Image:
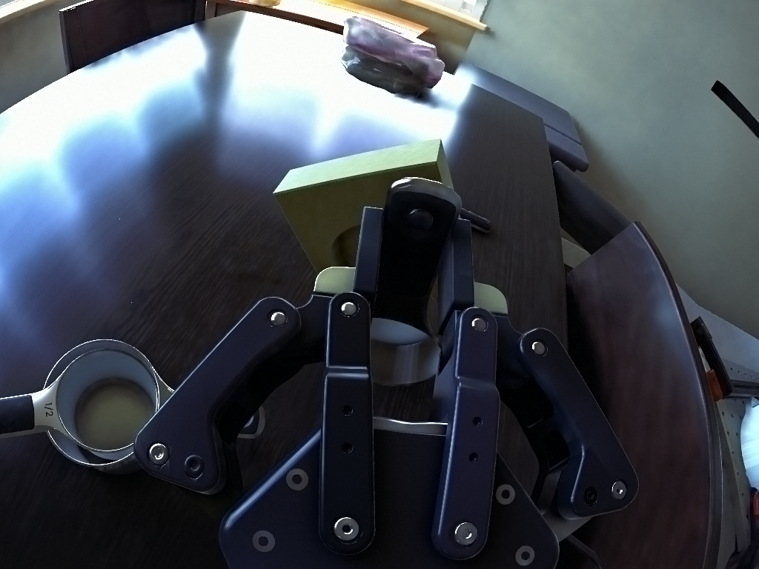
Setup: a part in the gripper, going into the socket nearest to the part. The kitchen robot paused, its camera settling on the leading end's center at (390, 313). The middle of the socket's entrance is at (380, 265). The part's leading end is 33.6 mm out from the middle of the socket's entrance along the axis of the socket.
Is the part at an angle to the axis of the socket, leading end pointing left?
Yes

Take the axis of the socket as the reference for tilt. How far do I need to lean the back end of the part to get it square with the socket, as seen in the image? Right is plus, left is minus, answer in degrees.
-2°

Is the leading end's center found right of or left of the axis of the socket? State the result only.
Right

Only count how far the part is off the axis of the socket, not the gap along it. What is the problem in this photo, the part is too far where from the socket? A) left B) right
B
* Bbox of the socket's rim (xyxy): [330, 223, 433, 300]
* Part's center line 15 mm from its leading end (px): (386, 335)
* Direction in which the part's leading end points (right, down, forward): [0.17, -0.73, 0.67]
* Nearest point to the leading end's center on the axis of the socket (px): (368, 307)
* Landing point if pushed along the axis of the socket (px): (401, 270)
